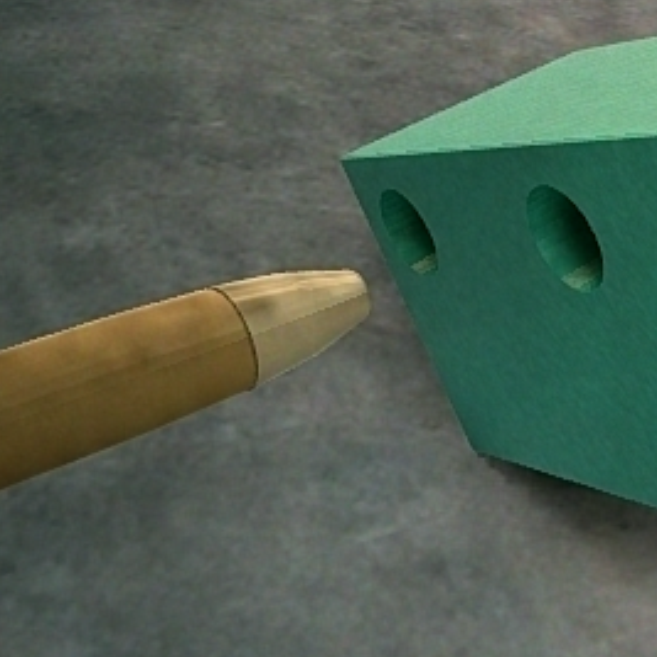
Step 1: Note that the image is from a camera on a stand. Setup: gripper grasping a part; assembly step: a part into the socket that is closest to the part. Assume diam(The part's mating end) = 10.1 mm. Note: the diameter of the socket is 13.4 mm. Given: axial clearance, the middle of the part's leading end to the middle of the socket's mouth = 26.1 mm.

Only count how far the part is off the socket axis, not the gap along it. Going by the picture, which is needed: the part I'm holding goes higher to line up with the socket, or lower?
lower
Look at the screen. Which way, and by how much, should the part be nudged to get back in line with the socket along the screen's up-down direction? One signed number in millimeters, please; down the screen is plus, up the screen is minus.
+5.2 mm
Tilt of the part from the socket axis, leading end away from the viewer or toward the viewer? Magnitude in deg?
away, 9°
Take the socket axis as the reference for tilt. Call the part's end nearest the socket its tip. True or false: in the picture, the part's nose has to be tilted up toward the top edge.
True
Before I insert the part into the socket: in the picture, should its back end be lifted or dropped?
Dropped
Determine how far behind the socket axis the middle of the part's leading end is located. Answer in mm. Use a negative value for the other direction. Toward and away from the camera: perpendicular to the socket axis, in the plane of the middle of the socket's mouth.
-7.3
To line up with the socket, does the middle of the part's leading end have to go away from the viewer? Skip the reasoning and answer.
yes
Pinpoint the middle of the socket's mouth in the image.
(564, 239)
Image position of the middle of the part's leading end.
(360, 292)
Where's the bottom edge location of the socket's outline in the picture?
(593, 291)
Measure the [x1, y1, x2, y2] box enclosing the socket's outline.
[526, 185, 603, 292]
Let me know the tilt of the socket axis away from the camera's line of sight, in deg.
62°
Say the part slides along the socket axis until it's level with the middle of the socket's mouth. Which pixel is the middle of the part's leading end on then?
(569, 182)
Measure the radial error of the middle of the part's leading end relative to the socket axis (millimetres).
9.0 mm
